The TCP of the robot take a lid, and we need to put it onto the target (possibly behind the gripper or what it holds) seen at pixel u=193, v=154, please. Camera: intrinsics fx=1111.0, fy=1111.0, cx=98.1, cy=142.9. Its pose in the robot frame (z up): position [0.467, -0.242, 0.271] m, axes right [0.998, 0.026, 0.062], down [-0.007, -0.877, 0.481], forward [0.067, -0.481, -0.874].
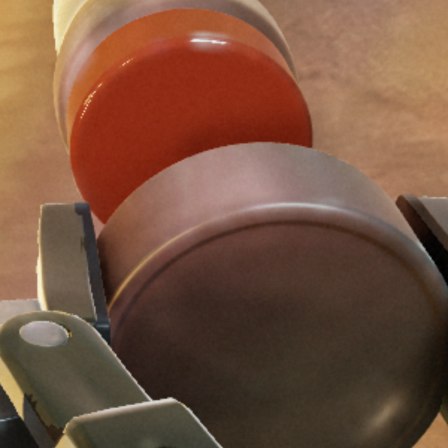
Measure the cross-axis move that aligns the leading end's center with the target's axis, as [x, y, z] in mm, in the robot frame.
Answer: [-4.9, 8.0, 0.0]

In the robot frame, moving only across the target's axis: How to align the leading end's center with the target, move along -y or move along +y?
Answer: +y

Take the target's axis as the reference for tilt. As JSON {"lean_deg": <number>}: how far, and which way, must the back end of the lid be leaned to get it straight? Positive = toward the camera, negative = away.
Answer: {"lean_deg": -3.8}

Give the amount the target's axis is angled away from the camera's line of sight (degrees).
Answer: 30.5

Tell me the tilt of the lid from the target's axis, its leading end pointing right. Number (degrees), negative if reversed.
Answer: -1.6

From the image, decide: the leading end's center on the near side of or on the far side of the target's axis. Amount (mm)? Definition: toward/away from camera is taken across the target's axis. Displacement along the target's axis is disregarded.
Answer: 9 mm to the far side

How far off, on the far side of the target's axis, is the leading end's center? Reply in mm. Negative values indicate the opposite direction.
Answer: 9

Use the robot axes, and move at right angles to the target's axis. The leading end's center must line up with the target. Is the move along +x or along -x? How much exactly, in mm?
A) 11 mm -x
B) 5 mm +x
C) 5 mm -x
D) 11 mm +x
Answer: C

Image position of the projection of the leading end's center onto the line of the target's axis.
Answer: [219, 249]

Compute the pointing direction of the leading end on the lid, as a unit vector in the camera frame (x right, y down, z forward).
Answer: [-0.07, -0.42, 0.91]

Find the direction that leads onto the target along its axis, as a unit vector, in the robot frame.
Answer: [0.00, 0.00, -1.00]

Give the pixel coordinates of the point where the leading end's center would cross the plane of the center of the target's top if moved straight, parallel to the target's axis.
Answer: [218, 195]

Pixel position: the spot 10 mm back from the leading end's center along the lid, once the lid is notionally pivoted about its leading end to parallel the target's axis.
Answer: [261, 337]

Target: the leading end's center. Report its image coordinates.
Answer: [248, 294]

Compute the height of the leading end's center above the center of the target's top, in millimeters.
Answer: 28

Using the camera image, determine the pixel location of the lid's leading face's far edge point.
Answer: [285, 423]
